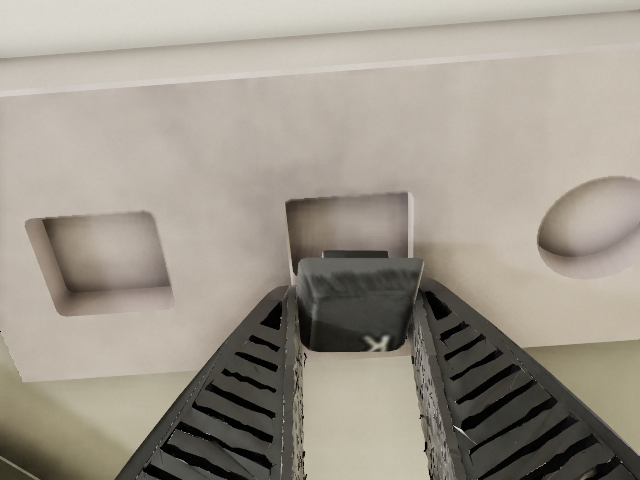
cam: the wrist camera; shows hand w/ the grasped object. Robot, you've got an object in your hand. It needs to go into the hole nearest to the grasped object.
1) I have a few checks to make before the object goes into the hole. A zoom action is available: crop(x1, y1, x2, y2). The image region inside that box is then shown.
crop(230, 120, 440, 330)
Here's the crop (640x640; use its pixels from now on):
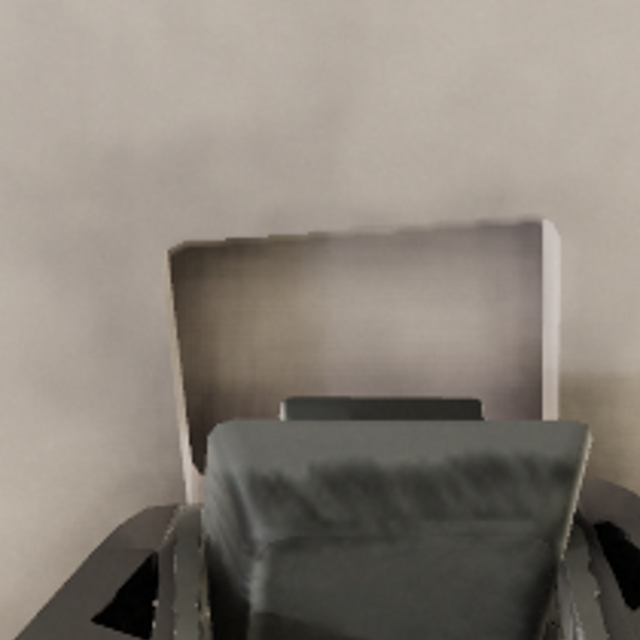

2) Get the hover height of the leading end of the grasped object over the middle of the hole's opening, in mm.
3.7

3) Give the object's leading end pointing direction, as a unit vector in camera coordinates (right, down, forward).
[-0.07, -0.70, 0.71]

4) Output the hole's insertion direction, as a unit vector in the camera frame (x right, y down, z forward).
[-0.03, -0.58, 0.81]

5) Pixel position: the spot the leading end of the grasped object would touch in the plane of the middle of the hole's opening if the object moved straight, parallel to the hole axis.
(367, 422)

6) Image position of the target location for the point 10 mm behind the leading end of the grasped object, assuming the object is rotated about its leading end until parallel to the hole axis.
(387, 599)

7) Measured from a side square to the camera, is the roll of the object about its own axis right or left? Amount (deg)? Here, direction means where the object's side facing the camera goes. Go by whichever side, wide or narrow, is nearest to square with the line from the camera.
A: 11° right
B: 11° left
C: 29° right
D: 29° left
A

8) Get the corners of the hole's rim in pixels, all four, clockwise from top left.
(157, 244), (560, 214), (556, 524), (193, 550)

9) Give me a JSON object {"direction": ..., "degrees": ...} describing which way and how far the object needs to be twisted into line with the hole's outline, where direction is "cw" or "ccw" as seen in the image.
{"direction": "ccw", "degrees": 8}

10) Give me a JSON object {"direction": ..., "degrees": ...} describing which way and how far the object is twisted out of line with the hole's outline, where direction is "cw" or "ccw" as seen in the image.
{"direction": "cw", "degrees": 8}

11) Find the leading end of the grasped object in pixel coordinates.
(372, 466)

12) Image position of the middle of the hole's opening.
(367, 391)

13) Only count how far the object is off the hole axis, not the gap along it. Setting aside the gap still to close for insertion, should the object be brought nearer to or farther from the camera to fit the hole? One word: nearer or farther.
nearer

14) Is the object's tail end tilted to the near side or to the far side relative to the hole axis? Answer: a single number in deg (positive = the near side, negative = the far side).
-9

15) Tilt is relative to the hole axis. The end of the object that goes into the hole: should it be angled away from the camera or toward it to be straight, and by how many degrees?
Away from the camera, 9°
